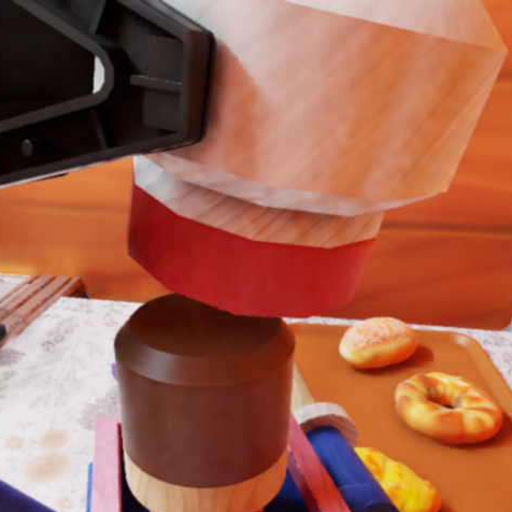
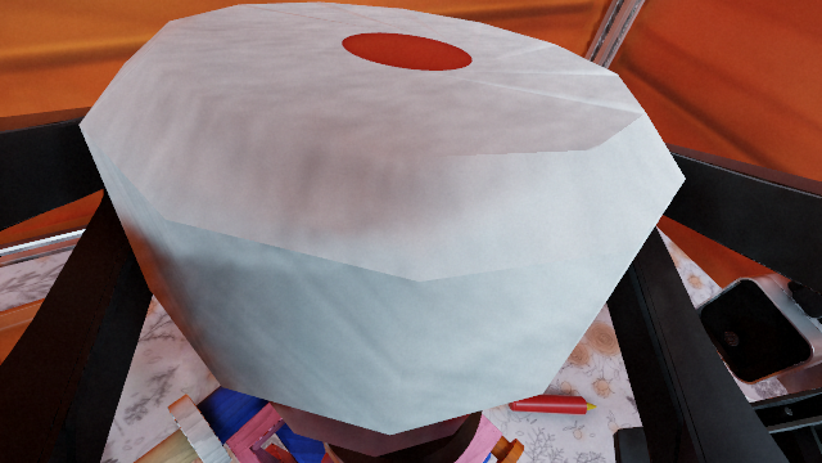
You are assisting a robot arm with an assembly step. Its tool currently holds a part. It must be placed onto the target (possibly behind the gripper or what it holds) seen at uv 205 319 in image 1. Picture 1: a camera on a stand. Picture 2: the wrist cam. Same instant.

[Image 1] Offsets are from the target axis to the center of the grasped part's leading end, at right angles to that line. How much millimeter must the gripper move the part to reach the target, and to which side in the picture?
9 mm to the left
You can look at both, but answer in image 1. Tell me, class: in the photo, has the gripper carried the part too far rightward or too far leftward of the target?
It has carried it too far rightward.
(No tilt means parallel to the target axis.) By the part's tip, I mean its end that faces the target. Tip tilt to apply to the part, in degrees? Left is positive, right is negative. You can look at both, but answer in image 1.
-11°
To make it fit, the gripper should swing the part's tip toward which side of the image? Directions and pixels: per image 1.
Right
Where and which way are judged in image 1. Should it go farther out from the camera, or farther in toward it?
Farther in toward the camera, 2 mm.
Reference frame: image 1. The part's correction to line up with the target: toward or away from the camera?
Toward
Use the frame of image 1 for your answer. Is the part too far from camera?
Yes
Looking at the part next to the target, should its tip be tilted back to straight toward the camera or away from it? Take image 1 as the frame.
Its tip should be tilted back toward the camera.
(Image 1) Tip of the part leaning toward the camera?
No
